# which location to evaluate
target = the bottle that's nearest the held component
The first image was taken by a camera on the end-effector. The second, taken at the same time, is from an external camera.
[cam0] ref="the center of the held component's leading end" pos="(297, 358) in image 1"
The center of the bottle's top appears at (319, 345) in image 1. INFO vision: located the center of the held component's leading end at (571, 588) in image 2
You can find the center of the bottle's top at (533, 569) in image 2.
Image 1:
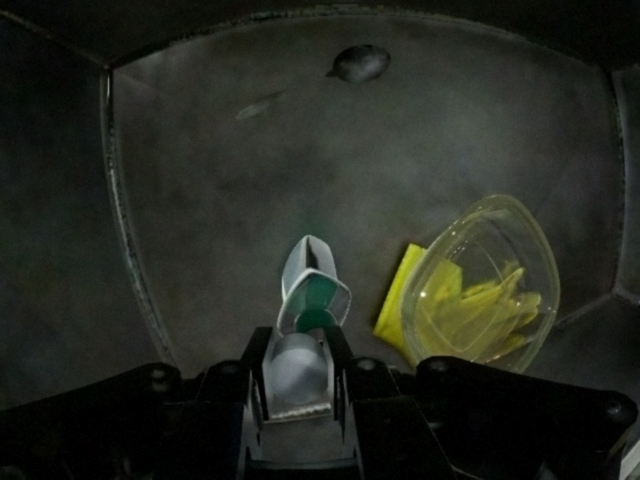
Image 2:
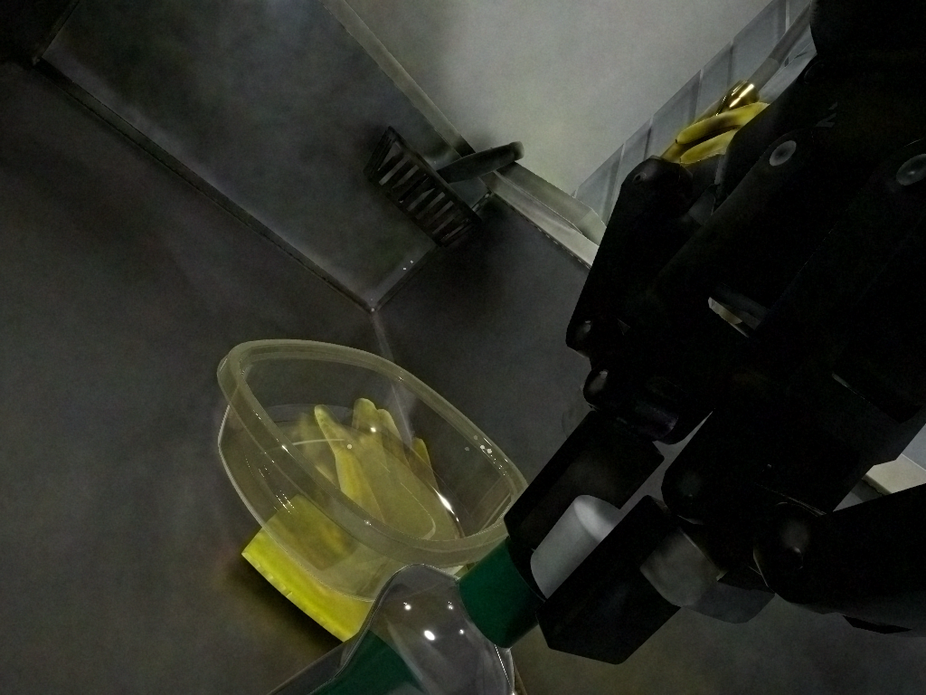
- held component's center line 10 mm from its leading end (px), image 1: (298, 368)
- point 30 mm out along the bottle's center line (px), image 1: (327, 392)
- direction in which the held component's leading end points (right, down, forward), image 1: [-0.09, 0.04, 0.99]
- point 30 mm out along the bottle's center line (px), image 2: (624, 491)
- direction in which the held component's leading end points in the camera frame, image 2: [-0.50, 0.82, 0.28]
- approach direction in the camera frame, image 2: [-0.70, 0.69, 0.17]
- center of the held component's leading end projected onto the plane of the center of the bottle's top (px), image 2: (551, 604)
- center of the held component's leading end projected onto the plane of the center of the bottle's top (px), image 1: (297, 350)
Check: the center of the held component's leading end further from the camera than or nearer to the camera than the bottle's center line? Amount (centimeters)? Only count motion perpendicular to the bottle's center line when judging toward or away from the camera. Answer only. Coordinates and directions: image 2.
0.45 cm nearer
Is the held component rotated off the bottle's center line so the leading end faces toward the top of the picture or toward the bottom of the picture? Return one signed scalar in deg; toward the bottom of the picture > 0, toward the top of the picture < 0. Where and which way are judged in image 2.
9
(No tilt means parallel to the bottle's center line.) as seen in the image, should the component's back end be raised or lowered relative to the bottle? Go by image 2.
it should be lowered.
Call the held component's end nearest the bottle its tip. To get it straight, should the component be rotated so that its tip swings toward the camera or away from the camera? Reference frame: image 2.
Toward the camera
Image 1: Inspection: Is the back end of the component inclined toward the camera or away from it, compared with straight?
The back end is inclined 15° toward the camera.
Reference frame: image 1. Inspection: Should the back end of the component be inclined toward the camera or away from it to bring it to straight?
The back end should be inclined 15° away from the camera.
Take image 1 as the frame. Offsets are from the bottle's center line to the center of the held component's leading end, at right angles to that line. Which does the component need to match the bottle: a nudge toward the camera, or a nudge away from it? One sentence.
It needs a nudge toward the camera.
